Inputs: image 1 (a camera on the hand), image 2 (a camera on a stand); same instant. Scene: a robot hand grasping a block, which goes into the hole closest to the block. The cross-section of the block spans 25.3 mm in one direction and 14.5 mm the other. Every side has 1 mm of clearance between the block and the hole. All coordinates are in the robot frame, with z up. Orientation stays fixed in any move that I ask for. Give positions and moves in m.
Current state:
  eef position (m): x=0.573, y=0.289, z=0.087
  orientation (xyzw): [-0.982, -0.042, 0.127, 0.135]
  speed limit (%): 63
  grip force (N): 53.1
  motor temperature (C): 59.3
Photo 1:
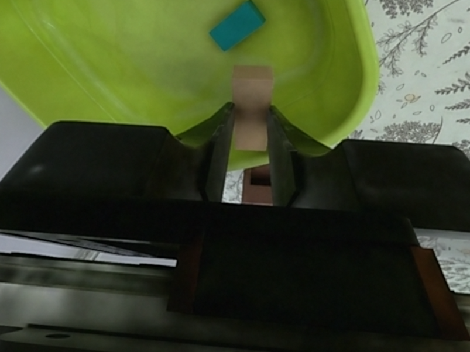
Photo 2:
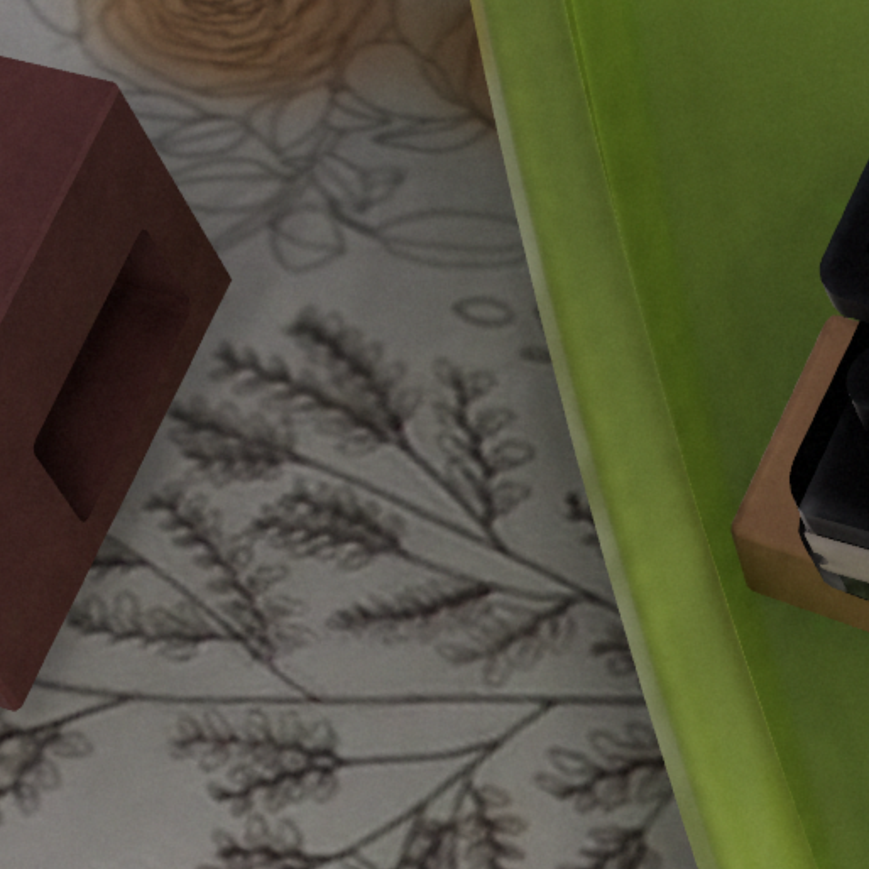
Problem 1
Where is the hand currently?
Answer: x=0.573, y=0.289, z=0.087

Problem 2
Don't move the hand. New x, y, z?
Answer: x=0.573, y=0.289, z=0.087

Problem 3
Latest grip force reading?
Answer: 53.1 N
